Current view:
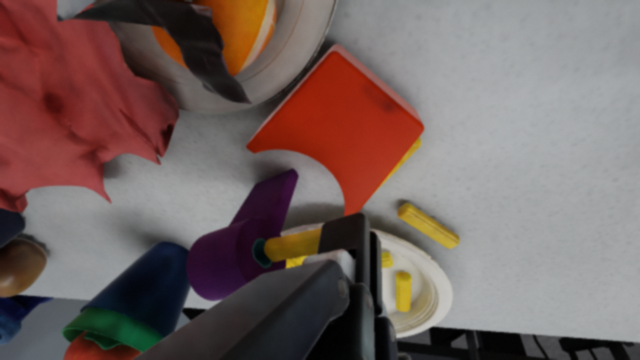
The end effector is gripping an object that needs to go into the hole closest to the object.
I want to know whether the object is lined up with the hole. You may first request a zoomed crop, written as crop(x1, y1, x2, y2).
crop(240, 190, 350, 300)
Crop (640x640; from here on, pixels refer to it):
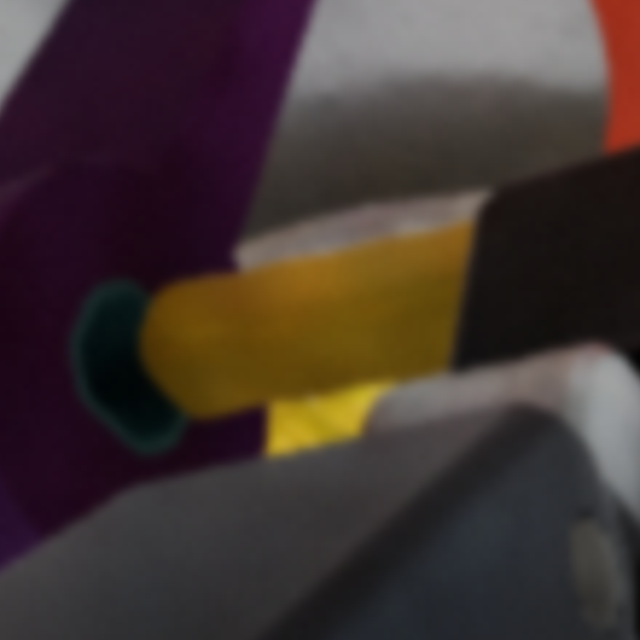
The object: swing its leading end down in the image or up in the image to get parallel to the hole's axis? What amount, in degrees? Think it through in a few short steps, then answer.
Leading end at (172, 353)
30 mm back along its center line: (446, 298)
If it were straight, that would be at (436, 283)
The difference has a component of 17.6 px down in the image
At about 11.94 px/mm, that's 17.6 / 11.94 = 1.5 mm
Its back end leans asin(1.5 / 30) = 3° that way, so its leading end points up in the image
=> down, 3°
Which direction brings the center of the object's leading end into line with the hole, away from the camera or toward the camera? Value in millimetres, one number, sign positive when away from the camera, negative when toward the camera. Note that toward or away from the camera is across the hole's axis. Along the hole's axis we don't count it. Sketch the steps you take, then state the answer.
Leading end at (172, 353), hole at (136, 366)
Gap along the axis ≈ 1.5 mm
Pushed straight in, it lands at (160, 357)
Its miss has a component of 25.9 px away from the camera
Scale that way ≈ 7.35 px/mm
Offset = 25.9 / 7.35 = 3.5 mm
=> -3.5
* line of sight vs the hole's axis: 48°
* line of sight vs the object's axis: 51°
